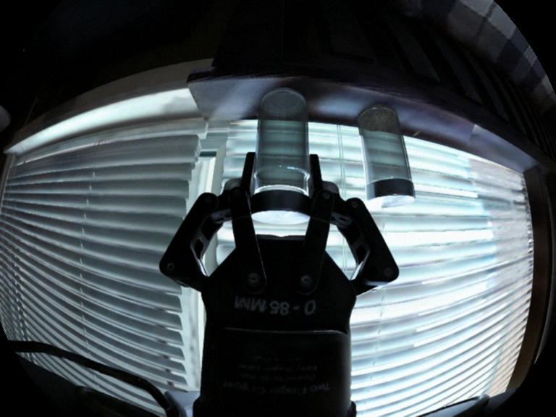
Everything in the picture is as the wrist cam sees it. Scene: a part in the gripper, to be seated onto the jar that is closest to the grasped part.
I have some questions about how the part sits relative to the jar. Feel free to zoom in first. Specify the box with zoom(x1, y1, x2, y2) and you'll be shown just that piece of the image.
zoom(230, 150, 330, 250)
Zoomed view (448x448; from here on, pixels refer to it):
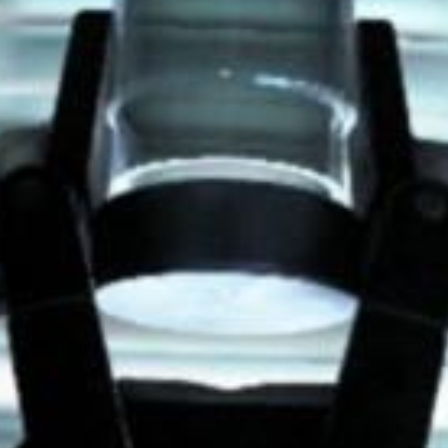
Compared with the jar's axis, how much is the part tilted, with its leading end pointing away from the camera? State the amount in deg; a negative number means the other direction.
3.5
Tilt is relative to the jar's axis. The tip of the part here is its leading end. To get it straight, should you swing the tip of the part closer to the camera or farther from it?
closer
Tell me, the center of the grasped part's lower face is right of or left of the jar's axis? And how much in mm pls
Right, 0.4 mm
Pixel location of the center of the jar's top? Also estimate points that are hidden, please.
(226, 195)
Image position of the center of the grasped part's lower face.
(228, 226)
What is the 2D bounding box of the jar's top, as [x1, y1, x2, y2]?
[111, 157, 344, 225]
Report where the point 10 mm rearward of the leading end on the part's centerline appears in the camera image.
(226, 285)
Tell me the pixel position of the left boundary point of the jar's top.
(110, 191)
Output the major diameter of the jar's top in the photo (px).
233 px
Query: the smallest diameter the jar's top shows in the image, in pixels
67 px
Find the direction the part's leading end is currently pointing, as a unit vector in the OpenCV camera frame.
[0.04, -0.96, 0.27]
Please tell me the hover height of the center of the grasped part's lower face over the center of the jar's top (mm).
5.1 mm
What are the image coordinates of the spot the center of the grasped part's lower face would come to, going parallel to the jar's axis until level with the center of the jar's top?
(229, 196)
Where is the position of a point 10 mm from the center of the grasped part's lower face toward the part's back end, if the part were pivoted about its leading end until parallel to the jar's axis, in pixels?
(226, 286)
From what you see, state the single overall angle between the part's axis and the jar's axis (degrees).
3.5°
